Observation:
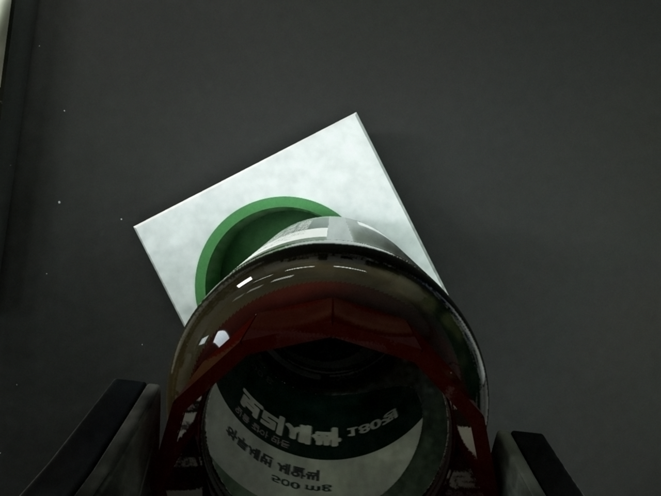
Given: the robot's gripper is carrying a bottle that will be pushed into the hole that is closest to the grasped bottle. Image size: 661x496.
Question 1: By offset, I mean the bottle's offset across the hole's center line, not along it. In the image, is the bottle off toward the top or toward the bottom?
Bottom
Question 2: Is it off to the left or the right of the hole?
right
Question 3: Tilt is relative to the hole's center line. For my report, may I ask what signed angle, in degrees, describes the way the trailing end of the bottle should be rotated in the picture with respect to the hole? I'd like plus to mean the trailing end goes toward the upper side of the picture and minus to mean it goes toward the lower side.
+6°
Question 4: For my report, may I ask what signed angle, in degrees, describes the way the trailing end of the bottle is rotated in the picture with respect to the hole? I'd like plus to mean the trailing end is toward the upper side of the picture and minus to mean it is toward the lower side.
-6°
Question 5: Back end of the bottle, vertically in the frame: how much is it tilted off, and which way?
6°, down
